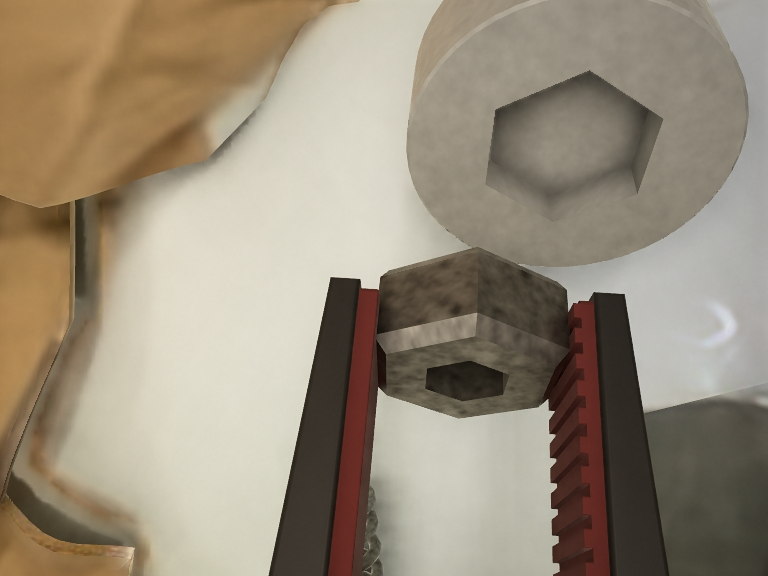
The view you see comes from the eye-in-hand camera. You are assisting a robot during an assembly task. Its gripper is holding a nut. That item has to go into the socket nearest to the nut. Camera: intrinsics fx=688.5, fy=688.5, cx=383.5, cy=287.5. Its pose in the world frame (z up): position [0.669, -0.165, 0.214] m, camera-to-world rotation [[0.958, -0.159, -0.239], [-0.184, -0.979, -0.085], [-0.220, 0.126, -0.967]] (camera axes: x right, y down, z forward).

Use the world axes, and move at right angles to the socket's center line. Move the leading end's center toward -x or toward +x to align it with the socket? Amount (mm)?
20.4 mm +x
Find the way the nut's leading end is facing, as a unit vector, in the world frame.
[0.09, 0.75, -0.66]
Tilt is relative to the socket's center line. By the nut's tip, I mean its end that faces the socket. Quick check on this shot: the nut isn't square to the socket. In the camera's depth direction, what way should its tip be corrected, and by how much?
Away from the camera, 9°
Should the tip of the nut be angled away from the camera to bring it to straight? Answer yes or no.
yes
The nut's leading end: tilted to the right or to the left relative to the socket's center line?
right
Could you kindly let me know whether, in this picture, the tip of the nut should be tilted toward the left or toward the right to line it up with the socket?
The tip should be tilted toward the left.
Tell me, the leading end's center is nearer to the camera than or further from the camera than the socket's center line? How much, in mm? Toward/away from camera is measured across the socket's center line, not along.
5.0 mm further
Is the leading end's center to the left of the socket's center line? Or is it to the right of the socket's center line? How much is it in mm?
20.0 mm left
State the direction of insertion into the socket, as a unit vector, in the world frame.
[0.05, 0.64, -0.77]
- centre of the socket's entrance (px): (569, 153)
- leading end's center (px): (468, 301)
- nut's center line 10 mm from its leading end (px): (466, 352)
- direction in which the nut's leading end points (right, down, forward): [0.09, -0.83, 0.55]
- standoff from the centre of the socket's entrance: 33.3 mm
